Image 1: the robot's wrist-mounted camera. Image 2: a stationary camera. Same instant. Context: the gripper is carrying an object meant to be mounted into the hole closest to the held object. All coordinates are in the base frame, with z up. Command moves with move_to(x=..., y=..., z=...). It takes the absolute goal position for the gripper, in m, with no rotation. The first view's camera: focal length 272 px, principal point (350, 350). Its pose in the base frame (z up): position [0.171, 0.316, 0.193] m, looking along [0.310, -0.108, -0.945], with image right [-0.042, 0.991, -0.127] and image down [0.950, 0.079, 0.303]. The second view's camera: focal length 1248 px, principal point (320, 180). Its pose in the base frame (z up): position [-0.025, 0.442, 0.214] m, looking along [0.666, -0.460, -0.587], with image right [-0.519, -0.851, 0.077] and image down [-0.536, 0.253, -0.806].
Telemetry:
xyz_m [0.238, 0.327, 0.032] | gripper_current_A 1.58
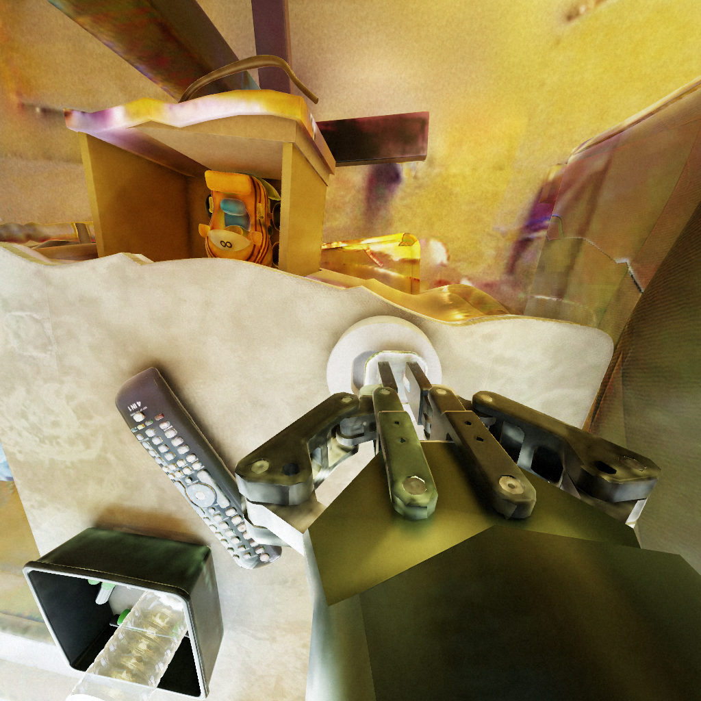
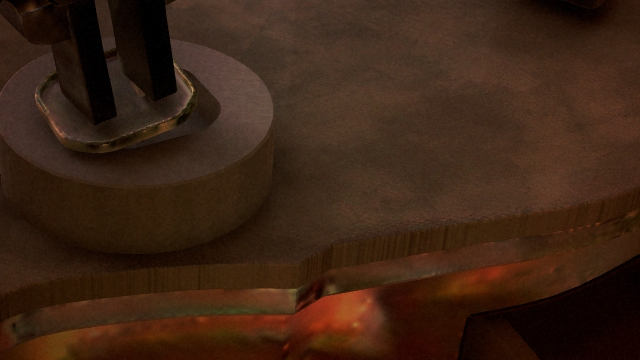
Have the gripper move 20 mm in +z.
move_to(x=0.238, y=0.327, z=0.052)
